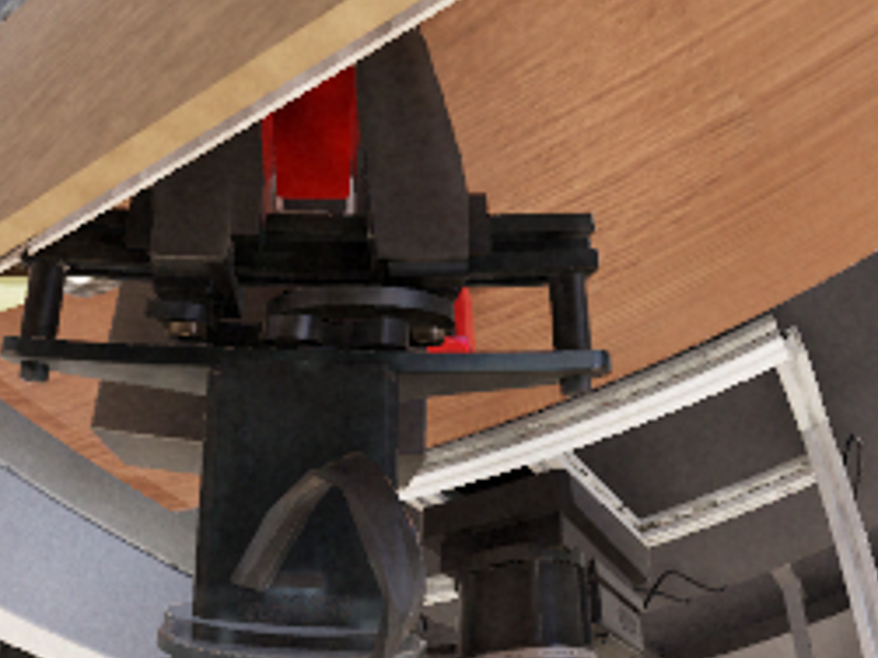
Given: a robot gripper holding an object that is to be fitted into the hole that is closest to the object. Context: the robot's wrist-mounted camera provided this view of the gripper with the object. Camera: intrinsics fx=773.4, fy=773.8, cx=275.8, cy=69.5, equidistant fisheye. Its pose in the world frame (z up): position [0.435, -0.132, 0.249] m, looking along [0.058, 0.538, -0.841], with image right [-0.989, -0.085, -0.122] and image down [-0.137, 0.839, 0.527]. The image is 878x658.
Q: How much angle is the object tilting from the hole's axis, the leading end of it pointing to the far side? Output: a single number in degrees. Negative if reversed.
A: -2.8

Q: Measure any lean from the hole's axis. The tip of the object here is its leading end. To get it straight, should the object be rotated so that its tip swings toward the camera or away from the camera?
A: Away from the camera
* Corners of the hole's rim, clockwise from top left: (279, 177), (349, 181), (347, 212), (275, 208)
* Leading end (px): (313, 184)

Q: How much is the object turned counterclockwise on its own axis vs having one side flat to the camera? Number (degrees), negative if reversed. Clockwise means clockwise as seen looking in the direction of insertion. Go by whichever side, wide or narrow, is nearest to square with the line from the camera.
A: -1.6

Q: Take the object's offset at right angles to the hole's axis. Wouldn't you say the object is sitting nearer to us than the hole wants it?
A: Yes

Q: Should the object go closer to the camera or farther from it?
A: Farther
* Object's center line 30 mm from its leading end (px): (311, 98)

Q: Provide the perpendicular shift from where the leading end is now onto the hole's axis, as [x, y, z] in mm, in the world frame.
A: [0.6, -1.1, -4.0]
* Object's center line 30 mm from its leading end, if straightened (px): (312, 103)
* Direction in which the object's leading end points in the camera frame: [0.05, 0.70, 0.71]

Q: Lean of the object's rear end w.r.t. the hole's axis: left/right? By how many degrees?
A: Left, 0.3°

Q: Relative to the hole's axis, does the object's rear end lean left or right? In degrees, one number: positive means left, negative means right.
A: 0.3

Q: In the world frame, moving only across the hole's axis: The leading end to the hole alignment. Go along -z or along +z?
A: -z

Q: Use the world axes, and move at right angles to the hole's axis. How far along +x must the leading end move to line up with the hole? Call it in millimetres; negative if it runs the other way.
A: 0.6

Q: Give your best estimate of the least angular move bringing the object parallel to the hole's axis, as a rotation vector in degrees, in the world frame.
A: [-3, 0, -1]
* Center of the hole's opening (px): (312, 194)
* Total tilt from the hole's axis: 2.9°
